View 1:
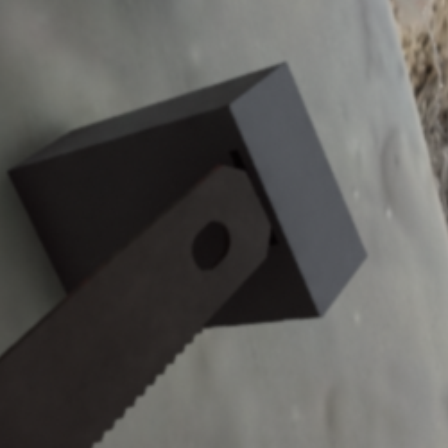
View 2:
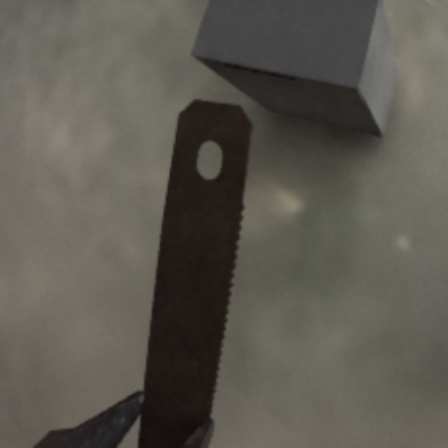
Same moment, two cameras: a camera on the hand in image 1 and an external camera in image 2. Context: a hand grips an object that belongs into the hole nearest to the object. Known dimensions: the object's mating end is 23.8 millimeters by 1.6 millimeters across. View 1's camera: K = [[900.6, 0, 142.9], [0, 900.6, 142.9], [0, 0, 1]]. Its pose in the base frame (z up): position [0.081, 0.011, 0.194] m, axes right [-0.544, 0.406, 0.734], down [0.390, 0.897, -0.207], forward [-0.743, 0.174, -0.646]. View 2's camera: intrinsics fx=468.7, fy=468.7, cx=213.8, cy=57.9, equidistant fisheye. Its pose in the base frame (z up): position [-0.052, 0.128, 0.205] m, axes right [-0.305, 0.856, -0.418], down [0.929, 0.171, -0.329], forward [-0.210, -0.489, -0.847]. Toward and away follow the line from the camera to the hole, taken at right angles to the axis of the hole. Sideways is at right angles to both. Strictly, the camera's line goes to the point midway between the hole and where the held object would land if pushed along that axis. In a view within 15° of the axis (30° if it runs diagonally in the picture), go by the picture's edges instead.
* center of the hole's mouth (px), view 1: (254, 198)
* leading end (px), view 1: (255, 198)
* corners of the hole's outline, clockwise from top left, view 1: (228, 151), (237, 149), (278, 244), (270, 245)
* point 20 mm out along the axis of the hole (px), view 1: (211, 238)
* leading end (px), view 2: (217, 102)
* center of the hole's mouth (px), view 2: (257, 71)
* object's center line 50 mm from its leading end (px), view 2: (195, 266)
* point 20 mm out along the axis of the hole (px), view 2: (238, 133)
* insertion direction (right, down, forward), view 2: [0.31, -0.93, 0.21]
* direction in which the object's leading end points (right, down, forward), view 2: [0.13, -0.99, 0.10]
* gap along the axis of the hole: 14 mm
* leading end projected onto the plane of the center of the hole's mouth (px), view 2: (231, 58)
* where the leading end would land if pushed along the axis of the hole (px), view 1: (283, 172)
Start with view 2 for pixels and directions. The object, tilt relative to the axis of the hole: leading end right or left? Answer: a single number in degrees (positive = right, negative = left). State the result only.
-10
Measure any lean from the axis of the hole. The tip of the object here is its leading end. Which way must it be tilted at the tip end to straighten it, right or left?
right
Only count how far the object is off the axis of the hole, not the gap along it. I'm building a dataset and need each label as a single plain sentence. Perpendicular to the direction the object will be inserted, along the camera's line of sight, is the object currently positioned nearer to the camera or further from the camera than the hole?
It is positioned nearer to the camera.
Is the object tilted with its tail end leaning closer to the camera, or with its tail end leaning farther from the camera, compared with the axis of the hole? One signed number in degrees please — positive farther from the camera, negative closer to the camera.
7
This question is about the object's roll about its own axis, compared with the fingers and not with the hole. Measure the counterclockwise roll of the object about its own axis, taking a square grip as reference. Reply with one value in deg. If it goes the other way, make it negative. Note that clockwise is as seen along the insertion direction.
-3
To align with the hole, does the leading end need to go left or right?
right
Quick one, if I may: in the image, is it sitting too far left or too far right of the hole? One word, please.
left
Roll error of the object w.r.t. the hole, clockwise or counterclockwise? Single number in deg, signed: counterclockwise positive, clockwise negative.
-4
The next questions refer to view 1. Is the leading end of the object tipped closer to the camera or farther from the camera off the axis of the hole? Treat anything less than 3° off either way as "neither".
closer
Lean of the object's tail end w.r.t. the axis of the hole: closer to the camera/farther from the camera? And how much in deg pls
farther, 13°
